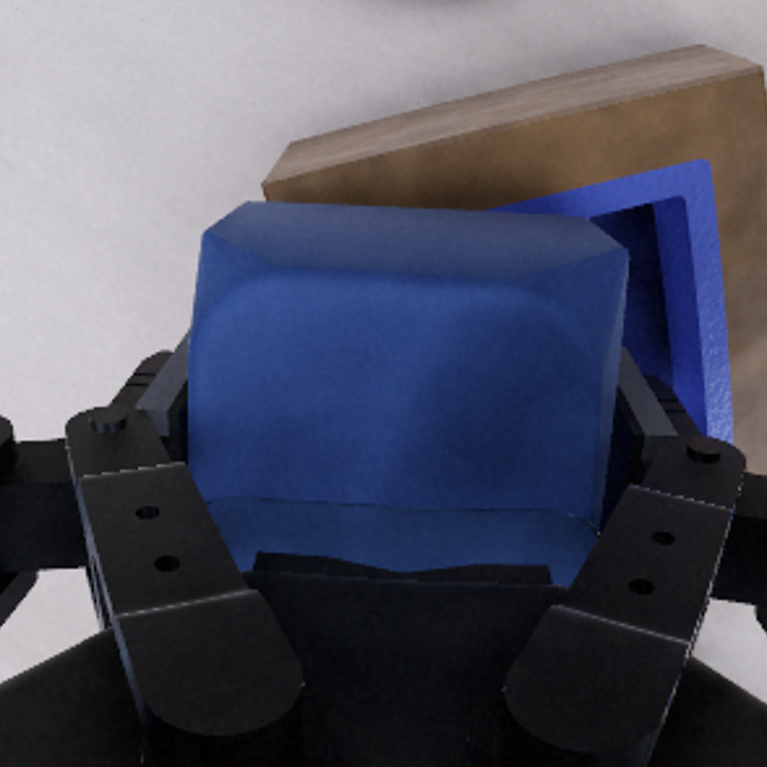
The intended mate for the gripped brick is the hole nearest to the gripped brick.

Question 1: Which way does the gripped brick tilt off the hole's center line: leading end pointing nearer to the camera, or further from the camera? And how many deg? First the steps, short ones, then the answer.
Leading end at (407, 377)
50 mm back along its center line: (405, 498)
If it were straight, that would be at (401, 542)
The difference has a component of 40.4 px nearer to the camera
At about 5.61 px/mm, that's 40.4 / 5.61 = 7.2 mm
Its back end leans asin(7.2 / 50) = 8° that way, so its leading end points further from the camera
=> further, 8°

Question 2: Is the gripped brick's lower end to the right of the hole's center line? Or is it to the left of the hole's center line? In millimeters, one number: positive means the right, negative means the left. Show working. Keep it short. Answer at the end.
Leading end at (407, 377), hole at (553, 384)
Gap along the axis ≈ 8.0 mm
Pushed straight in, it lands at (407, 358)
Its miss has a component of 140.7 px to the left
Scale that way ≈ 4.91 px/mm
Offset = 140.7 / 4.91 = 28.7 mm
=> -28.7

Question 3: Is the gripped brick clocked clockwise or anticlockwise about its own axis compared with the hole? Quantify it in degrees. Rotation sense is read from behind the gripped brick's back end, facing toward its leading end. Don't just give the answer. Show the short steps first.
Across its leading end, its midline runs from (241, 368) to (571, 383)
Matched to the hole, that would run from (249, 414) to (569, 336)
So it's rolled about 17° clockwise
=> clockwise, 17°

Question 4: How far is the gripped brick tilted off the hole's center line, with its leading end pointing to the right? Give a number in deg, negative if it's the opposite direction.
-2

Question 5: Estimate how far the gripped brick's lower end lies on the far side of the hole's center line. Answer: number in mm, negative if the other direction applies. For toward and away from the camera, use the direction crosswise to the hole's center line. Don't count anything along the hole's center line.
-10.7
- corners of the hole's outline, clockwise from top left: (353, 273), (683, 194), (716, 474), (435, 540)
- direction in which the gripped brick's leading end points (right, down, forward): [0.02, -0.20, 0.98]
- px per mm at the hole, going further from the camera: 4.2
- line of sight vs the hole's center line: 30°
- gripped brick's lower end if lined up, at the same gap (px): (558, 404)
